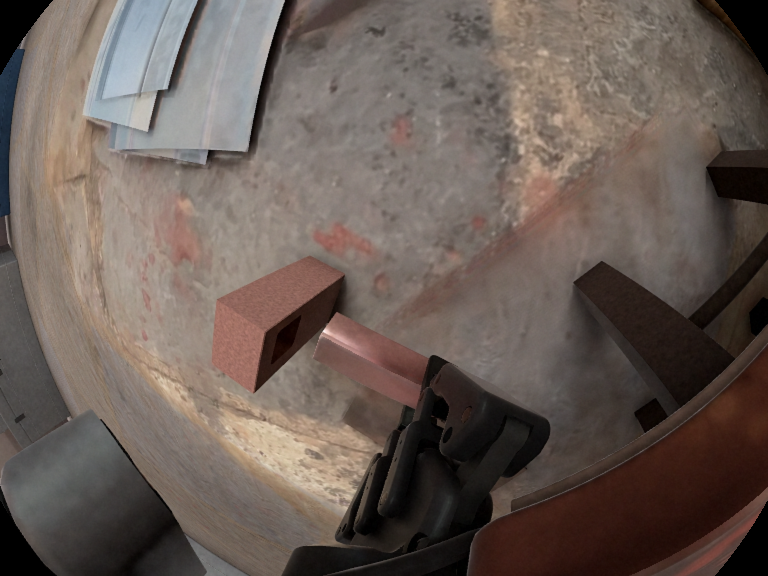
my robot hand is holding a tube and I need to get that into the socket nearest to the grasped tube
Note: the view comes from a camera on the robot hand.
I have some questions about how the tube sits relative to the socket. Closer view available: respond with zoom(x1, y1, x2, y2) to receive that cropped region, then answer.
zoom(250, 230, 470, 450)
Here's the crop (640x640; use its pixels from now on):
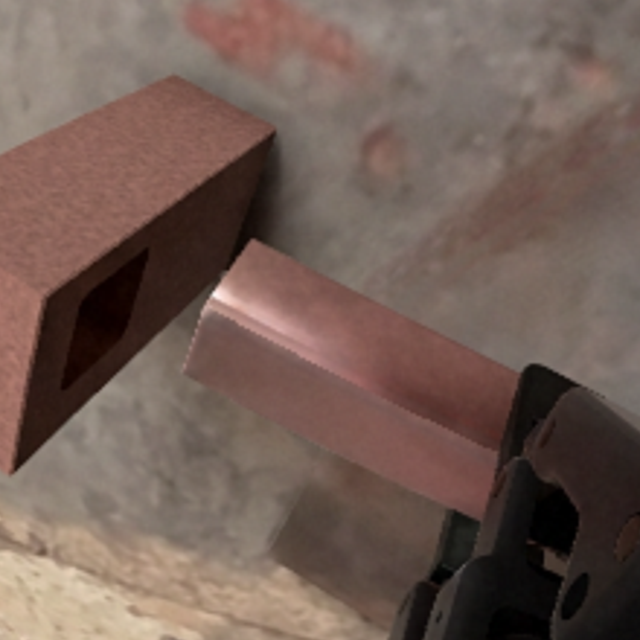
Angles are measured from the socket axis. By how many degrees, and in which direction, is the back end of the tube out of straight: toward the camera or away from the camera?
4°, away from the camera
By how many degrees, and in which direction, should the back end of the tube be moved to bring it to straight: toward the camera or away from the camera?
4°, toward the camera
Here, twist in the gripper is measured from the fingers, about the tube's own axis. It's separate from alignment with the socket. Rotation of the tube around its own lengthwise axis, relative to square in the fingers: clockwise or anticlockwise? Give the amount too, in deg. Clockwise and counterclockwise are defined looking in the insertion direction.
11° anticlockwise
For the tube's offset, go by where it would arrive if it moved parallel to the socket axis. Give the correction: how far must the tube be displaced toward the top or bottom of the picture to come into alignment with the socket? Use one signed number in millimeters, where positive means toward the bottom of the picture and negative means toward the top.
+14 mm
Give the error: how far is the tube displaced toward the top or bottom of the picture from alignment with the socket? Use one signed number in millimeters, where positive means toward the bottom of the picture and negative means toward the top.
-14 mm
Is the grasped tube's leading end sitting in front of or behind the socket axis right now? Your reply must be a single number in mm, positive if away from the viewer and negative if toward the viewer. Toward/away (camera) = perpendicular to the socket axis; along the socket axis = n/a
2
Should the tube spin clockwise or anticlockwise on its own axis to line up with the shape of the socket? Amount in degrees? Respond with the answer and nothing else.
11° clockwise
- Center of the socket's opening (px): (105, 318)
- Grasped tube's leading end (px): (217, 306)
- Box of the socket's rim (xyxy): [58, 242, 152, 396]
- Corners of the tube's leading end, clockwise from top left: (255, 232), (228, 306), (179, 379), (203, 305)
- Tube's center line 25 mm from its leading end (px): (324, 362)
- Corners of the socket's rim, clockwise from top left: (81, 298), (152, 242), (125, 335), (58, 396)
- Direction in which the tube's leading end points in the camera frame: [-0.89, -0.45, 0.03]
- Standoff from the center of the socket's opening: 19 mm
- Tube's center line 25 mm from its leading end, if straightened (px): (323, 363)
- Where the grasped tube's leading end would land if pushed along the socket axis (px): (140, 262)
